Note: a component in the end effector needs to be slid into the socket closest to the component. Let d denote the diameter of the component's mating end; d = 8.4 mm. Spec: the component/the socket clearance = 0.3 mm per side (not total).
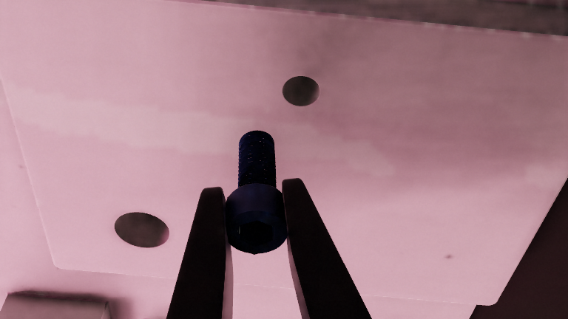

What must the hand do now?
Tilt the component's rear end 4 degrees left and 3 degrees away from the camera, pivoting on its leading end. Shift the component 9.7 mm right and 4.6 mm toward the camera. Then slide it straight in.
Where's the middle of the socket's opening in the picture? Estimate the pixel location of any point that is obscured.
(301, 91)
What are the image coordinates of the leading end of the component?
(256, 142)
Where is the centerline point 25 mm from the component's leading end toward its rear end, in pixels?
(256, 220)
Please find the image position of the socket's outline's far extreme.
(299, 106)
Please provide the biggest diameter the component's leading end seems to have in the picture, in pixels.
36 px
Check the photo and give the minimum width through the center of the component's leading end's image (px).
28 px
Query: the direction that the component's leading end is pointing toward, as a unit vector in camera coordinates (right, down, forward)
[-0.04, -0.65, 0.76]
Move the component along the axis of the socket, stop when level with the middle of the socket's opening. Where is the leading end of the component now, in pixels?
(261, 103)
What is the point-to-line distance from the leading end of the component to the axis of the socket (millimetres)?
10.7 mm
